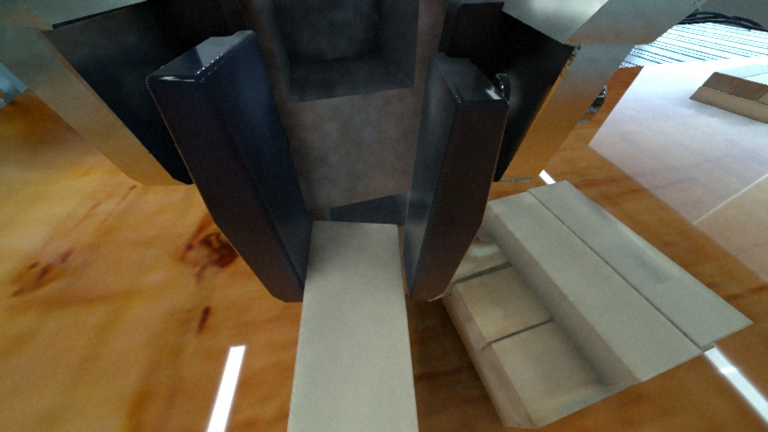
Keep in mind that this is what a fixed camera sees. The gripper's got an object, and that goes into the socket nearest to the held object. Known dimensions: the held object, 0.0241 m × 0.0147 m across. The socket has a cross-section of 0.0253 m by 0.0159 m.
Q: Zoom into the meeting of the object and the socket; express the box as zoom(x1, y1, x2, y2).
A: zoom(180, 72, 540, 432)
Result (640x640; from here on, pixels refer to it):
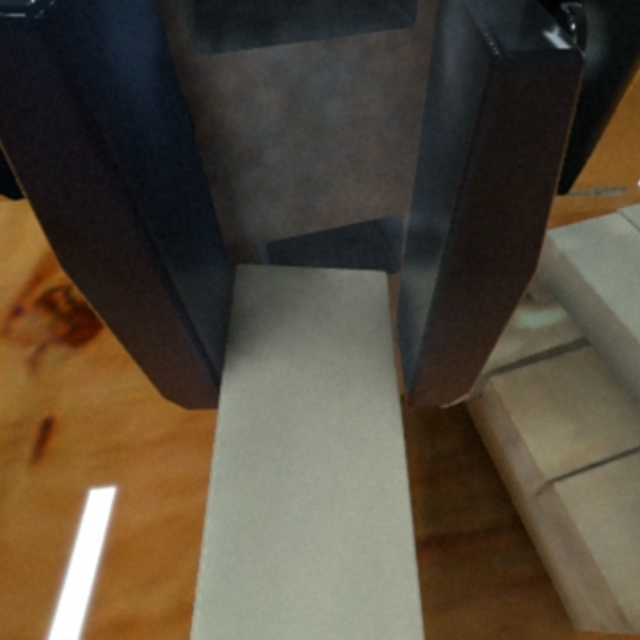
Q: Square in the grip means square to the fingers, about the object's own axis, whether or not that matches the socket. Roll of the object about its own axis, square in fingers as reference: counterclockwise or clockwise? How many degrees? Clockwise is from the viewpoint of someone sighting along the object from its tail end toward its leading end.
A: clockwise, 10 deg
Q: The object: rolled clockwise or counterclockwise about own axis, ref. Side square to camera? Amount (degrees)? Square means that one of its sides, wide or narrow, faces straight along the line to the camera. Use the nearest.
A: clockwise, 5 deg
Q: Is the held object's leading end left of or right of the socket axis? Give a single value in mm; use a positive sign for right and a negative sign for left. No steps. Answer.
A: -5.7
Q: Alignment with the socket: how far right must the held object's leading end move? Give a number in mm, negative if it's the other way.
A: +5.7
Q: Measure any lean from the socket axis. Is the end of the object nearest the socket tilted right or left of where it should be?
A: right
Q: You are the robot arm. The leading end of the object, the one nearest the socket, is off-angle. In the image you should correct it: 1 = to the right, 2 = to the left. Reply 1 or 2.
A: 2
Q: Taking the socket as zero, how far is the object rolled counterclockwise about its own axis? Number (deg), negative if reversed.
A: -11
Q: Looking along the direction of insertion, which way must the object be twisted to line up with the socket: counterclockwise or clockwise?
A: counterclockwise
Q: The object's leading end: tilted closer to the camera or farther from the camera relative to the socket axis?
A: closer
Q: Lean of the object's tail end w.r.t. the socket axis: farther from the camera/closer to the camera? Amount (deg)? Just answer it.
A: farther, 9 deg
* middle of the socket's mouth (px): (335, 259)
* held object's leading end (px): (310, 287)
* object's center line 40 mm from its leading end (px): (307, 577)
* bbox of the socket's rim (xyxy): [255, 212, 404, 302]
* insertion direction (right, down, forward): [-0.27, -0.71, 0.65]
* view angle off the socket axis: 49 deg
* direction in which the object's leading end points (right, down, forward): [-0.06, -0.84, 0.53]
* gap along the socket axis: 4.3 mm
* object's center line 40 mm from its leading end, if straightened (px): (378, 561)
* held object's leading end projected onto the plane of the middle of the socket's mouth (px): (305, 269)
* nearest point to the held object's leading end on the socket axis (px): (341, 277)
